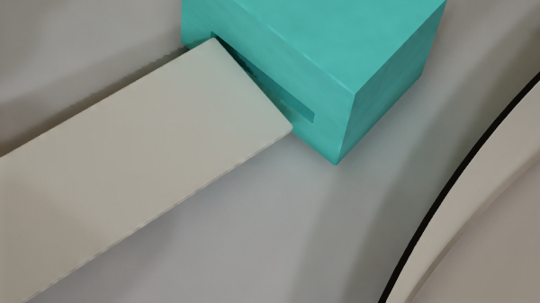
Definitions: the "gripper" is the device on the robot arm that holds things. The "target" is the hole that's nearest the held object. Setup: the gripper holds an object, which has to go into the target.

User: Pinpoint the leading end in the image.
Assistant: (253, 83)
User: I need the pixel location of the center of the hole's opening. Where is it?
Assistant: (261, 76)
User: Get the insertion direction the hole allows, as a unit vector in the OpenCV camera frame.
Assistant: [0.65, -0.67, 0.37]
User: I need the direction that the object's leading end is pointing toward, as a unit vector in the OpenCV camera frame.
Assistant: [0.69, -0.44, 0.58]
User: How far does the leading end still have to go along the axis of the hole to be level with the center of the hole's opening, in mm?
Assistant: 5.8 mm
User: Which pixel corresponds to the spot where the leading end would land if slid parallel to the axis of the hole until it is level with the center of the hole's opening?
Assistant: (265, 71)
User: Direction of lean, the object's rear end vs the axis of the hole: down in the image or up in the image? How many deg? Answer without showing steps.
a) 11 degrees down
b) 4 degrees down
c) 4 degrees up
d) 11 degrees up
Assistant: d
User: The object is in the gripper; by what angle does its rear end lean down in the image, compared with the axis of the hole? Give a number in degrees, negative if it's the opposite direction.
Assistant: -11
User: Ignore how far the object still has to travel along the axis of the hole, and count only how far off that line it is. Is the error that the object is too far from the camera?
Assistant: No
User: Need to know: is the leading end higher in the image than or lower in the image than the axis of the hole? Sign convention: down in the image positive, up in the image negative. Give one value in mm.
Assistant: -0.4
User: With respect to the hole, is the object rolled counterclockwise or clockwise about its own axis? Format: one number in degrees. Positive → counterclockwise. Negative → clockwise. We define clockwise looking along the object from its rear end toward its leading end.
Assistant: -7
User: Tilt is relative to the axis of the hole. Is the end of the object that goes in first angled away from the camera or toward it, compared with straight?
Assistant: away
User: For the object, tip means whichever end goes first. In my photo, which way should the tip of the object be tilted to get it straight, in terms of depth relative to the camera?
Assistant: Toward the camera
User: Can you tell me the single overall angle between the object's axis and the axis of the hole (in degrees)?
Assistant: 18 degrees
